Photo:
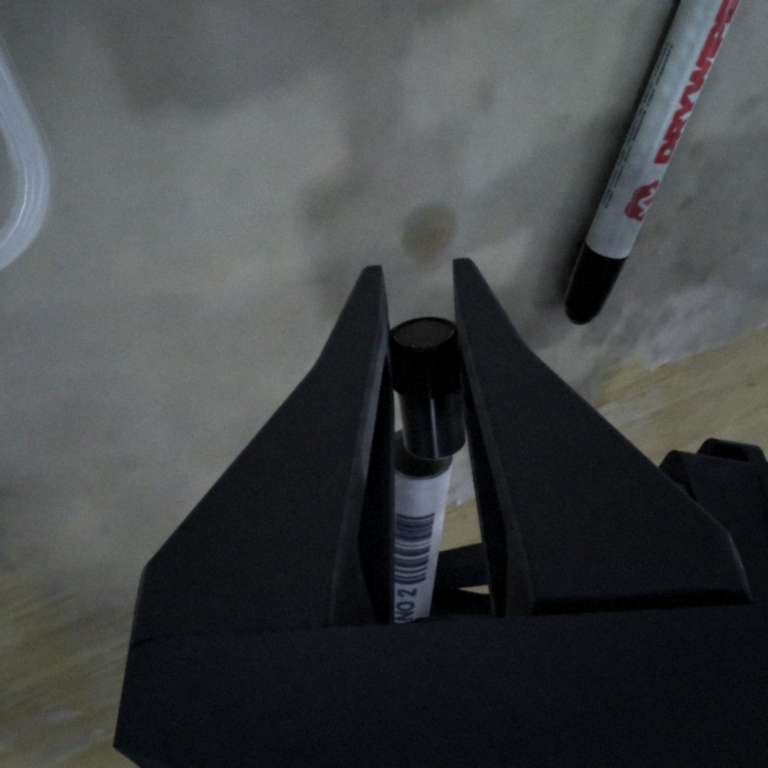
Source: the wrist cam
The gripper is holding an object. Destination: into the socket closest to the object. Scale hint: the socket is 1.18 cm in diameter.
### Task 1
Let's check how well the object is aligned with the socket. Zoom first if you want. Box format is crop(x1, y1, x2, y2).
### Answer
crop(320, 330, 540, 550)
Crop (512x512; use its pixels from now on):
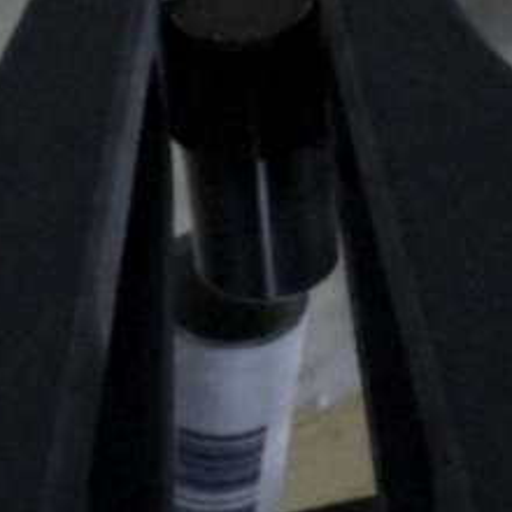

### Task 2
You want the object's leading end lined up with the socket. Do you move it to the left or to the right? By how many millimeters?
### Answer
Left, 3.2 mm

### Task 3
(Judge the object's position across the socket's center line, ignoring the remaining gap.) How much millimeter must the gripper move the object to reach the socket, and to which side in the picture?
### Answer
3.2 mm to the left

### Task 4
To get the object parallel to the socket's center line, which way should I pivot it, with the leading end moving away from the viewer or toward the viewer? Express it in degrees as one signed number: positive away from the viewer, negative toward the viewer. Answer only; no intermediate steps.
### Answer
+11

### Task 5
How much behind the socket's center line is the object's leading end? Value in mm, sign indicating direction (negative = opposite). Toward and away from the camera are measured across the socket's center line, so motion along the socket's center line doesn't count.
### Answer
-1.4

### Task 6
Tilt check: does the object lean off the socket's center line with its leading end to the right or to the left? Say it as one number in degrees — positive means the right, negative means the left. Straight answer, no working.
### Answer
+11

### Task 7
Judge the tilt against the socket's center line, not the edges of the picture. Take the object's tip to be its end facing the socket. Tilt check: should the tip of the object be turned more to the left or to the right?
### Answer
left
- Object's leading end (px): [268, 261]
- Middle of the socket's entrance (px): [226, 285]
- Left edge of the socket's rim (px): [154, 277]
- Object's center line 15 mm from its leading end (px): [251, 104]
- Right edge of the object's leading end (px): [340, 259]
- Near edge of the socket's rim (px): [219, 340]
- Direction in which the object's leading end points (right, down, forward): [0.12, 0.85, 0.52]
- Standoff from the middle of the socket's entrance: 5.0 mm
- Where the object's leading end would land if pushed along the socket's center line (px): [263, 302]
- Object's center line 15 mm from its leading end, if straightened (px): [285, 128]
